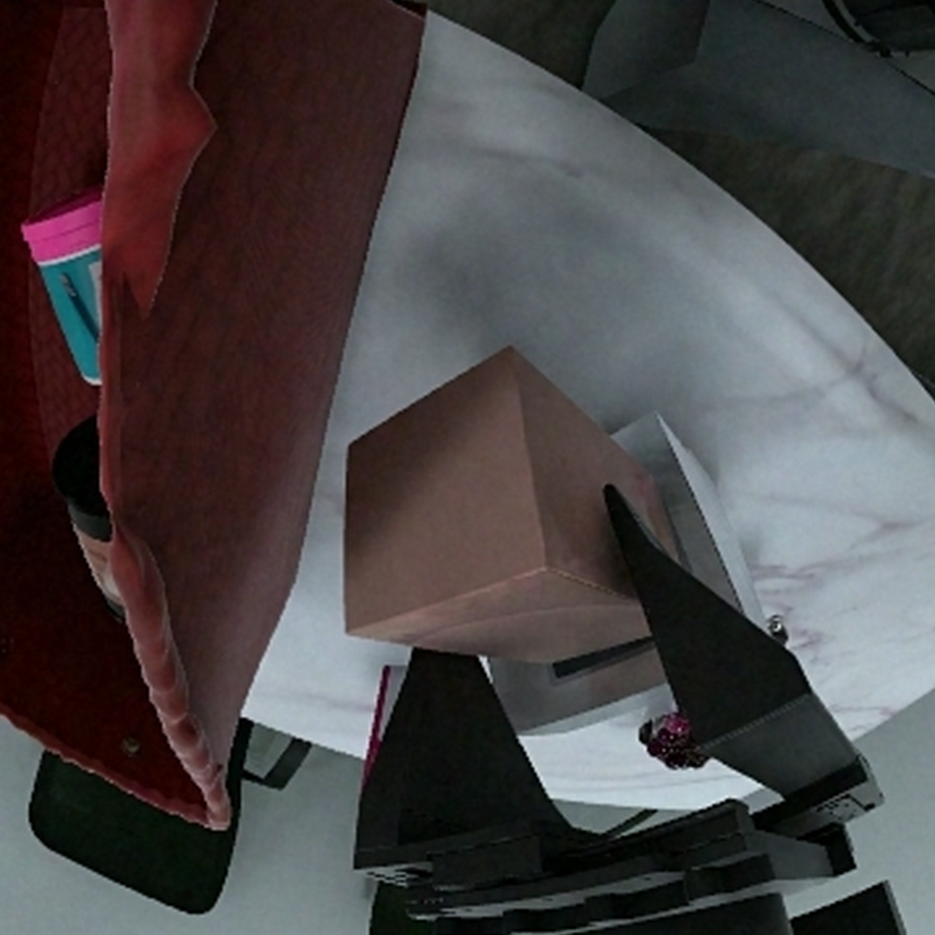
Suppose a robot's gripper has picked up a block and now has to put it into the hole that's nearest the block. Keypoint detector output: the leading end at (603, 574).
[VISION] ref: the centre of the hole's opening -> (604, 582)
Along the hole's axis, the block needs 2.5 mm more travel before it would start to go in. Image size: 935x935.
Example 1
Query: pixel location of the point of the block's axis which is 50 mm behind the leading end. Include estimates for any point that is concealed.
(532, 543)
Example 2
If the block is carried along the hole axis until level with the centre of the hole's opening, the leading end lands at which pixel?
(606, 575)
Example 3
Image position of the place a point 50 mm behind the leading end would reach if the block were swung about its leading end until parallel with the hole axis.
(530, 538)
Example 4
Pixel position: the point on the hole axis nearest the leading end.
(601, 581)
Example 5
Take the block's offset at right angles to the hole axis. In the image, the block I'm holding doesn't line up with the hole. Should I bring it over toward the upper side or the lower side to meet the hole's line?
lower
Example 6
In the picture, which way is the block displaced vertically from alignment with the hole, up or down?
Up
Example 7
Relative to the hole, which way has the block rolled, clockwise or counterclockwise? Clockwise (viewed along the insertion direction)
clockwise
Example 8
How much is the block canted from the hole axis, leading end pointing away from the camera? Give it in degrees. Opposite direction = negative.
+1
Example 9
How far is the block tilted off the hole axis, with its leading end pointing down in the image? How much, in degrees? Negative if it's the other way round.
-1
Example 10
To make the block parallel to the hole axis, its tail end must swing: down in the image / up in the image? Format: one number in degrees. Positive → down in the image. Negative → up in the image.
-1
